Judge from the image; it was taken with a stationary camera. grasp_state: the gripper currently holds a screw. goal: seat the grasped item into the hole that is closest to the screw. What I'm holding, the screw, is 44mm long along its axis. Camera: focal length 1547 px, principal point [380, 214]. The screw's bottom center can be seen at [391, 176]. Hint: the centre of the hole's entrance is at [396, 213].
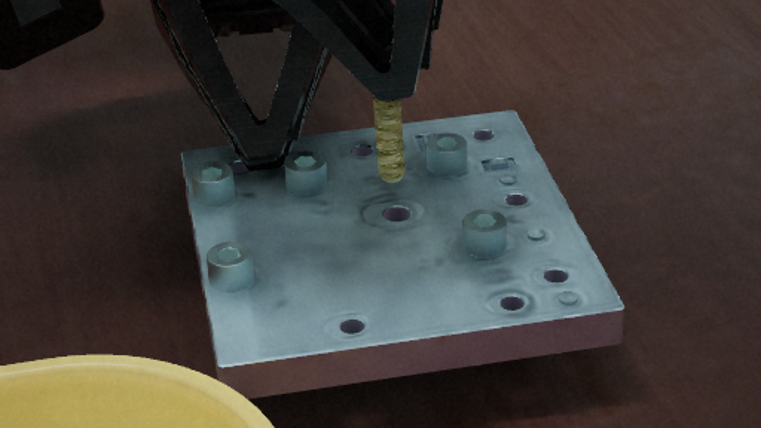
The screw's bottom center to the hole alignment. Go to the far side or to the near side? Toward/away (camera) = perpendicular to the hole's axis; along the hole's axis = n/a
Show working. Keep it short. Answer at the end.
Bottom at [391, 176], hole at [396, 213]
Gap along the axis ≈ 7.7 mm
Pushed straight in, it lands at [392, 198]
Its miss has a component of 15.4 px to the far side
Scale that way ≈ 1.83 px/mm
Offset = 15.4 / 1.83 = 8.4 mm
=> Near side
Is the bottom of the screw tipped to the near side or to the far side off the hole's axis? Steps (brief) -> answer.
Bottom at [391, 176]
20 mm back along its center line: [388, 122]
If it were straight, that would be at [390, 118]
The difference has a component of 3.6 px to the near side
At about 1.72 px/mm, that's 3.6 / 1.72 = 2.1 mm
Its rear end leans asin(2.1 / 20) = 6° that way, so its bottom points to the far side
=> Far side
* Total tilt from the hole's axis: 6 degrees
